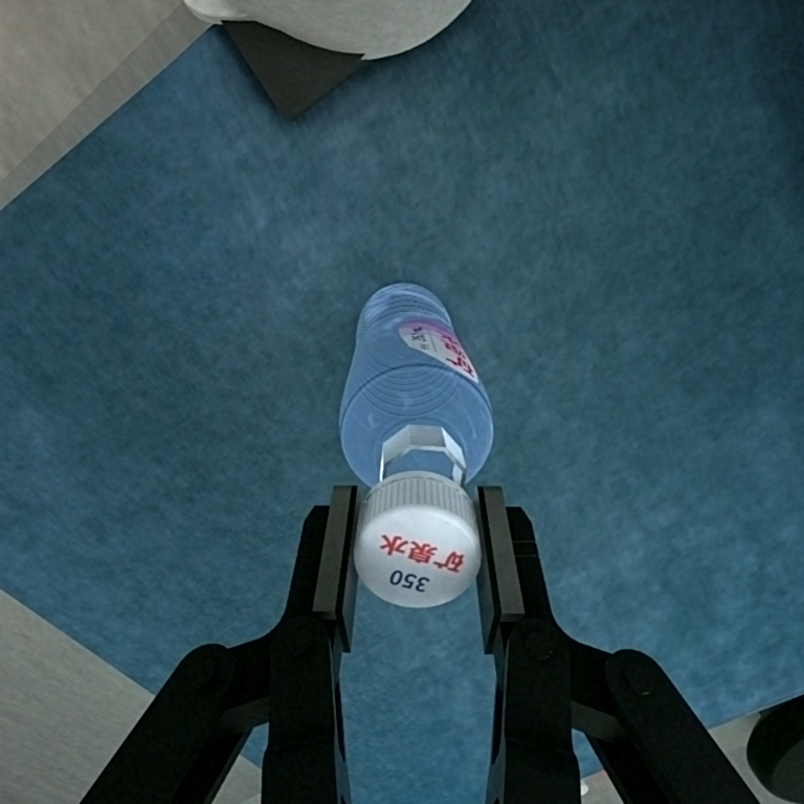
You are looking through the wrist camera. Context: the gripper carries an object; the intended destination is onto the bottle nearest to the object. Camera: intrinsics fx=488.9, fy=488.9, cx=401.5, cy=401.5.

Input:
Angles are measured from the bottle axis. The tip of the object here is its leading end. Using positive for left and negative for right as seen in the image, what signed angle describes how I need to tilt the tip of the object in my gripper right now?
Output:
3°
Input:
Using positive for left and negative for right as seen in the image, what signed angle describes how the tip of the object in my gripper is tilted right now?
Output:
-3°
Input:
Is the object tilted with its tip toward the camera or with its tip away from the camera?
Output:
It's tilted 2° with its tip away from the camera.
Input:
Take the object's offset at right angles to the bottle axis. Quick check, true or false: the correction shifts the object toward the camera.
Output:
True
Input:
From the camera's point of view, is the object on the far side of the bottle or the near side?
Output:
The far side
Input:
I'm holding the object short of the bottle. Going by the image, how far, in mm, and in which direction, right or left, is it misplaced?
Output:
3.1 mm, left
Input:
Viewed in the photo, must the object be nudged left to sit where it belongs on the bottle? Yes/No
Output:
No
